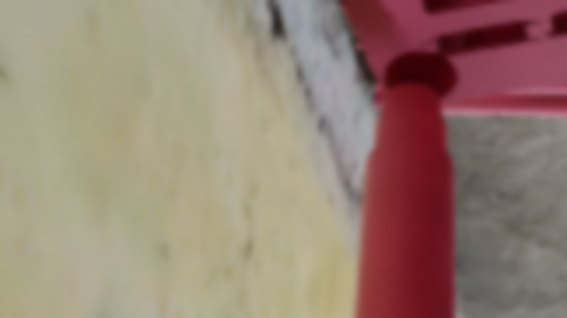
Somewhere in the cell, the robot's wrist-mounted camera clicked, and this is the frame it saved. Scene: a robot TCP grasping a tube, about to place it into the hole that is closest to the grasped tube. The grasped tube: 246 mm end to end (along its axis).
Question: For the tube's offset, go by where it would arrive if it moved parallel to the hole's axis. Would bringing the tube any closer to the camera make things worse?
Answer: No
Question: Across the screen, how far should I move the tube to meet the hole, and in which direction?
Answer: 2.3 mm to the right
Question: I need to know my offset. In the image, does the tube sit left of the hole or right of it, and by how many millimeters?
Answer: Left of it, 2.3 mm
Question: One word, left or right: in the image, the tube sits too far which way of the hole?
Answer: left
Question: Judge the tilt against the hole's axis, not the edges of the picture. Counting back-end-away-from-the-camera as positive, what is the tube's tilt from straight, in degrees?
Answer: -10 degrees
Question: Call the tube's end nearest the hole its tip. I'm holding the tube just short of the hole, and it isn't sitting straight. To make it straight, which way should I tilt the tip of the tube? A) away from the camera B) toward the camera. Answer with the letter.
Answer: B
